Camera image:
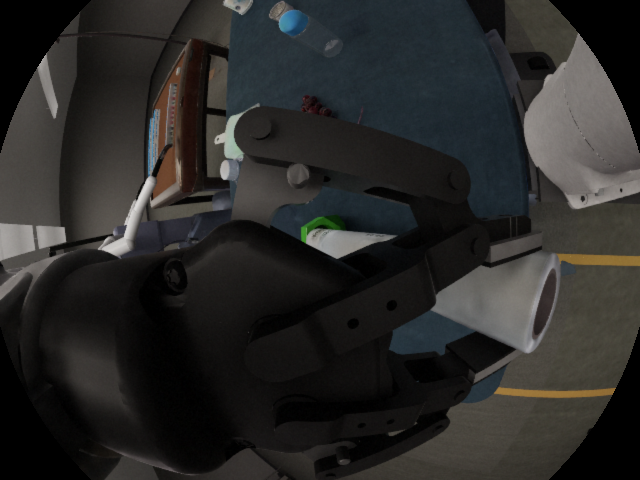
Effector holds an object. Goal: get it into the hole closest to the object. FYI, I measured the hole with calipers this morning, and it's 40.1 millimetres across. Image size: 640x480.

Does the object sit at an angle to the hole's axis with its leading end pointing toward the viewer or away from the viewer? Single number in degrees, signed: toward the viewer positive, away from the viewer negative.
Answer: -1
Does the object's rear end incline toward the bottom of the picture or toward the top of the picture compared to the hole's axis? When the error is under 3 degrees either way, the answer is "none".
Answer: none
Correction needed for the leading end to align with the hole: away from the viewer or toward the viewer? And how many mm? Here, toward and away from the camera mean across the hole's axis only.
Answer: 7.9 mm away
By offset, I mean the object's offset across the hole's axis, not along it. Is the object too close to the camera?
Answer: Yes.
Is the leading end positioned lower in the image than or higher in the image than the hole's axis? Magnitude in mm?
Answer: 7.2 mm lower
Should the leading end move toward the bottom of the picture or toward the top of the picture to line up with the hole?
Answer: Up
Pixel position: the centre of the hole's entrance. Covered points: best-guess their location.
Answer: (324, 237)
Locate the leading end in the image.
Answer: (318, 241)
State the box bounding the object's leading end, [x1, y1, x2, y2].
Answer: [305, 228, 330, 254]
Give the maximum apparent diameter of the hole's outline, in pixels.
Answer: 26
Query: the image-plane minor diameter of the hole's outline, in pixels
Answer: 25
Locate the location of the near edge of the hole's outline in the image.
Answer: (311, 235)
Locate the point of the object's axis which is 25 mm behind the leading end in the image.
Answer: (323, 242)
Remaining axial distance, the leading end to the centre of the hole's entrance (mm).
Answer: Unclear from this far: roughly 0 to 25 mm. A closer look would settle it.
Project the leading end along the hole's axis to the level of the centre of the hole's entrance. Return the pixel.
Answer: (318, 241)
